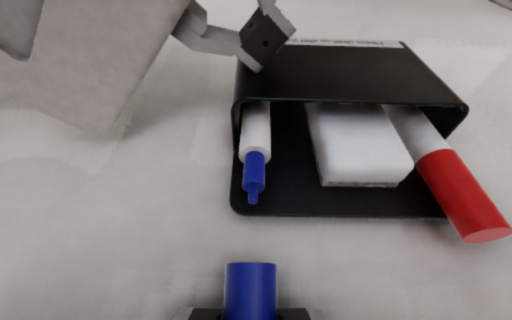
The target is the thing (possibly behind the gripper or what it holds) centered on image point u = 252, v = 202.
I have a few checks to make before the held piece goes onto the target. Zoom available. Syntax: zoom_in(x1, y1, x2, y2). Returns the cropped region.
zoom_in(120, 120, 320, 320)
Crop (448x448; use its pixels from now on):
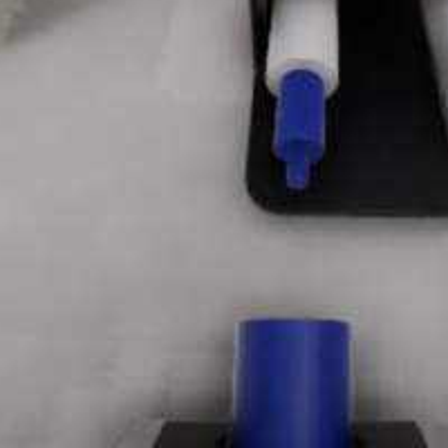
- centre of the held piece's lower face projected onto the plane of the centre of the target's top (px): (297, 180)
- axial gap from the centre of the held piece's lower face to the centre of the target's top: 27.1 mm
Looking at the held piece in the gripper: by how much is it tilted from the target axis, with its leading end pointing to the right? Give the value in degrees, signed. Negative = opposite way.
-1
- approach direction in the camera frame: [0.01, -0.76, 0.65]
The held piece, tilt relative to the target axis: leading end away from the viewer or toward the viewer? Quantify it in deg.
toward, 10°
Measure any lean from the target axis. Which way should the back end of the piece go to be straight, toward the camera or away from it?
Toward the camera, by 10°.
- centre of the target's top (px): (297, 185)
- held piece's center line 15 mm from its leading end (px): (292, 434)
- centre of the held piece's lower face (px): (293, 324)
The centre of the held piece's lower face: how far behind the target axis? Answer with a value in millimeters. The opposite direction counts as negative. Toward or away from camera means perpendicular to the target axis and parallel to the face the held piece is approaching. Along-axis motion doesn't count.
-2.0
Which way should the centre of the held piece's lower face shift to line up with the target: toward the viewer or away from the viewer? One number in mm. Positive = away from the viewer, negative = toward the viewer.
2.0
